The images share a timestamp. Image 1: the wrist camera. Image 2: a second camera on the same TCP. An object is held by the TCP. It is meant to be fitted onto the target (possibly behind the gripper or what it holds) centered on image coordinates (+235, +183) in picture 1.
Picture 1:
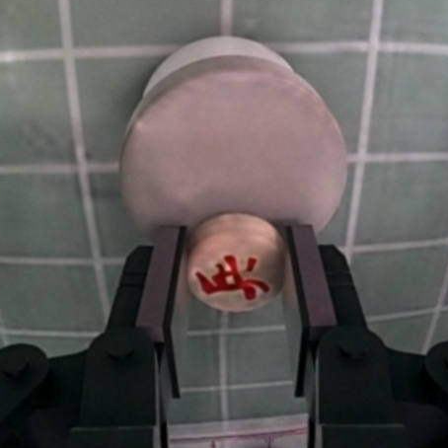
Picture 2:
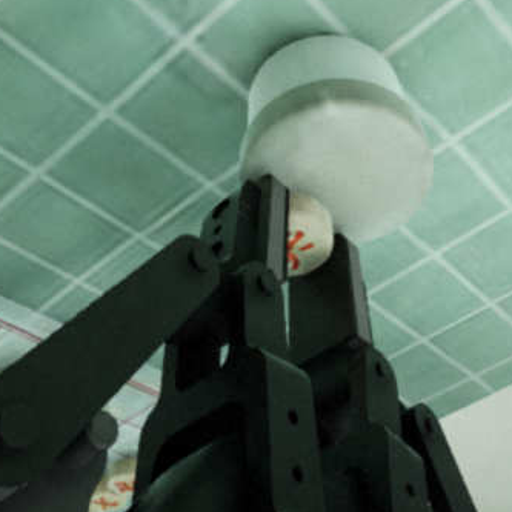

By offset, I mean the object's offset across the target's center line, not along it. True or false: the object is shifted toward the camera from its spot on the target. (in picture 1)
False
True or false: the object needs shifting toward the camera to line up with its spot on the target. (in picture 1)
True
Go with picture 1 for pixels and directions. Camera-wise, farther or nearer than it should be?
Farther
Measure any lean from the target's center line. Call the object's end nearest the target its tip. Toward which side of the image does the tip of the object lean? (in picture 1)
Right
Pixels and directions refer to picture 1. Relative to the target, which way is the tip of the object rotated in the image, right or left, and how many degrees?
Right, 4.8 degrees
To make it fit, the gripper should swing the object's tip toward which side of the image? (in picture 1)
Left
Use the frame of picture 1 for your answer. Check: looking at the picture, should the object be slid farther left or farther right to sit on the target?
Farther right
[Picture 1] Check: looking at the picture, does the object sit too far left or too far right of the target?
Too far left
